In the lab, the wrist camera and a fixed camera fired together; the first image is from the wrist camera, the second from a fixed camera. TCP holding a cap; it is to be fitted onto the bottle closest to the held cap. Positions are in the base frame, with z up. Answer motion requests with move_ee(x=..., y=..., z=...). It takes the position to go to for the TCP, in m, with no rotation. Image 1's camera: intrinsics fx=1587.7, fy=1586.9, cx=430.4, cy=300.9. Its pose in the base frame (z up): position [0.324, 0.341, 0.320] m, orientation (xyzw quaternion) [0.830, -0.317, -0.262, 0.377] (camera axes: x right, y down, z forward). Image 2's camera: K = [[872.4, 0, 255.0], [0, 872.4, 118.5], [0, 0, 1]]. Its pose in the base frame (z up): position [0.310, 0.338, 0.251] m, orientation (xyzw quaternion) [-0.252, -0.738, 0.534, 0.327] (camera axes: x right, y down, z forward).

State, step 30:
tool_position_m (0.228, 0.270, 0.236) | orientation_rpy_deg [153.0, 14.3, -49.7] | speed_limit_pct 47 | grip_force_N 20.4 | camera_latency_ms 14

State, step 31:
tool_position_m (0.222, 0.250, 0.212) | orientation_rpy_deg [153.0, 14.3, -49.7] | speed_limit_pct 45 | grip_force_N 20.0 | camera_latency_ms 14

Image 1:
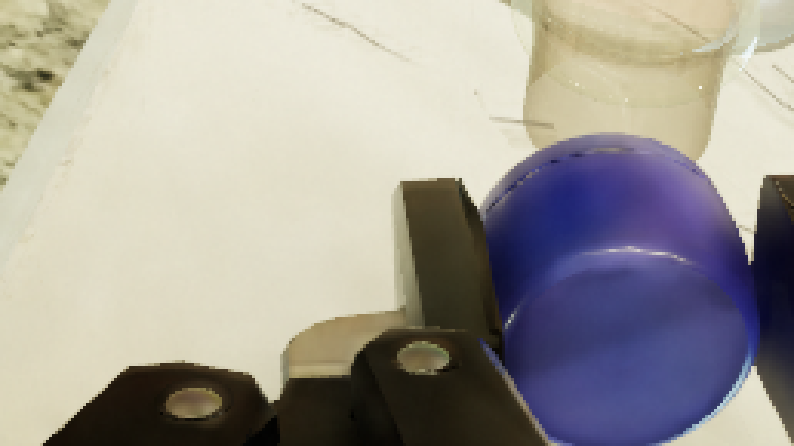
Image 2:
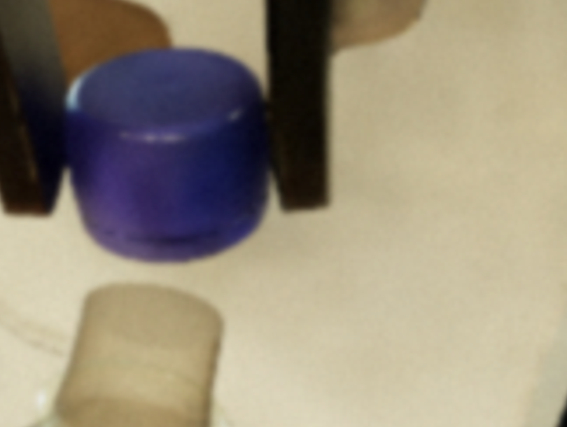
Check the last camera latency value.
14 ms
